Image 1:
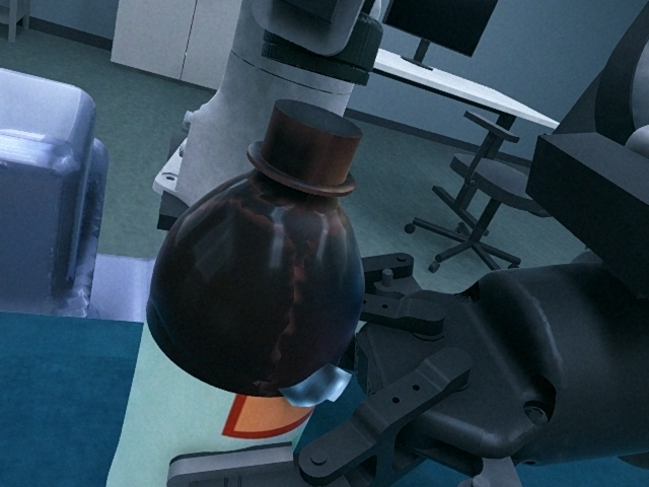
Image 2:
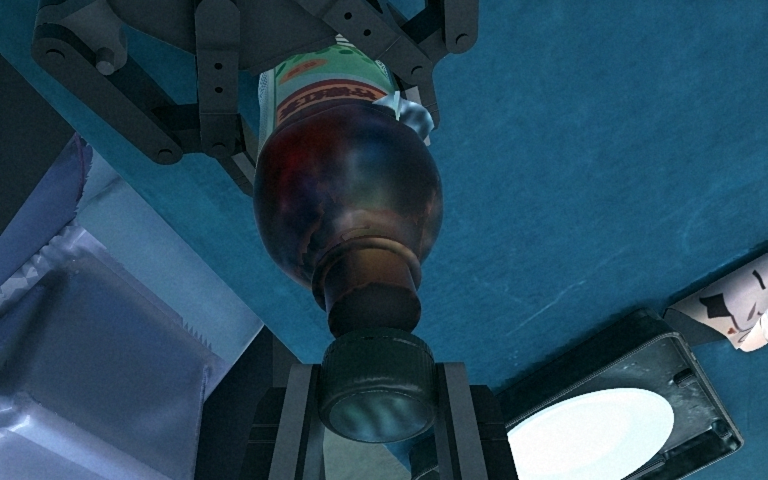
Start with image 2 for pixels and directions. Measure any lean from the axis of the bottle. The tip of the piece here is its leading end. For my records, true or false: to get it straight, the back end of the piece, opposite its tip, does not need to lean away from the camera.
True
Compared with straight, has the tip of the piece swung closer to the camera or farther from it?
closer
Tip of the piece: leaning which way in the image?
Right
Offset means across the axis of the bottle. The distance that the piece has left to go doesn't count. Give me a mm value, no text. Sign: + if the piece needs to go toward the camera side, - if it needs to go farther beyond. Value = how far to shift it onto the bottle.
5.3
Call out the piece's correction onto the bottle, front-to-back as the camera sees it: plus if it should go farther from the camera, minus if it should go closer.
-5.3 mm
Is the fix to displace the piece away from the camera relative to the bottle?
No
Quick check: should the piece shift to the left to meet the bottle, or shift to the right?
It should shift to the right.
